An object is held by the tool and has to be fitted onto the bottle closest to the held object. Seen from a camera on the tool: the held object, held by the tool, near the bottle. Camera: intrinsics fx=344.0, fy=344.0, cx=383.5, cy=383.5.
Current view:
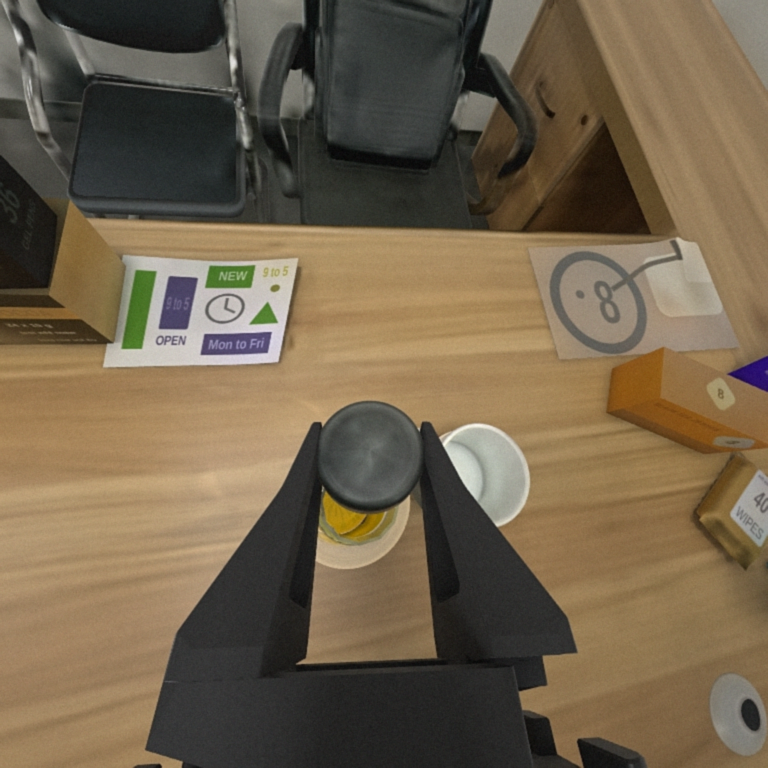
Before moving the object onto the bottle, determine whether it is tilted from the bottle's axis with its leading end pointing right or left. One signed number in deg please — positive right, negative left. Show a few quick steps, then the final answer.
Leading end at [369, 460]
10 mm back along its center line: [369, 454]
If it were straight, that would be at [373, 458]
The difference has a component of 3.4 px left
At about 2.57 px/mm, that's 3.4 / 2.57 = 1.3 mm
Its tail end leans asin(1.3 / 10) = 7° that way, so its leading end points right
Final answer: 7

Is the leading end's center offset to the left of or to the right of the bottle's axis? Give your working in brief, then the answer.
Leading end at [369, 460], bottle at [360, 501]
Gap along the axis ≈ 17.6 mm
Pushed straight on, it lands at [364, 463]
Its miss has a component of 3.2 px right
Scale that way ≈ 2.2 px/mm
Offset = 3.2 / 2.2 = 1.5 mm
Final answer: right

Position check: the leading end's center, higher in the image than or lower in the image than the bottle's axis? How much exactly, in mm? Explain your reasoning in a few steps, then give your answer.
Leading end at [369, 460], bottle at [360, 501]
Gap along the axis ≈ 17.6 mm
Pushed straight on, it lands at [364, 463]
Its miss has a component of 37.6 px toward the top of the picture
Scale that way ≈ 2.3 px/mm
Offset = 37.6 / 2.3 = 16.3 mm
Final answer: higher, 16.3 mm

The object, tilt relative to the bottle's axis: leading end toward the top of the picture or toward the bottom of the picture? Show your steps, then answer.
Leading end at [369, 460]
10 mm back along its center line: [369, 454]
If it were straight, that would be at [373, 458]
The difference has a component of 3.0 px toward the top of the picture
At about 2.65 px/mm, that's 3.0 / 2.65 = 1.1 mm
Its tail end leans asin(1.1 / 10) = 6° that way, so its leading end points toward the bottom of the picture
Final answer: down
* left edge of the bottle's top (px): [319, 501]
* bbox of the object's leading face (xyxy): [318, 412, 419, 514]
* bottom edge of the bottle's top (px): [359, 545]
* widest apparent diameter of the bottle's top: 85 px
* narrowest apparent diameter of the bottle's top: 79 px
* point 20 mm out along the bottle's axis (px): [366, 502]
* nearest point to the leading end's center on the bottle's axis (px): [365, 502]
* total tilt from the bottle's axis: 10°
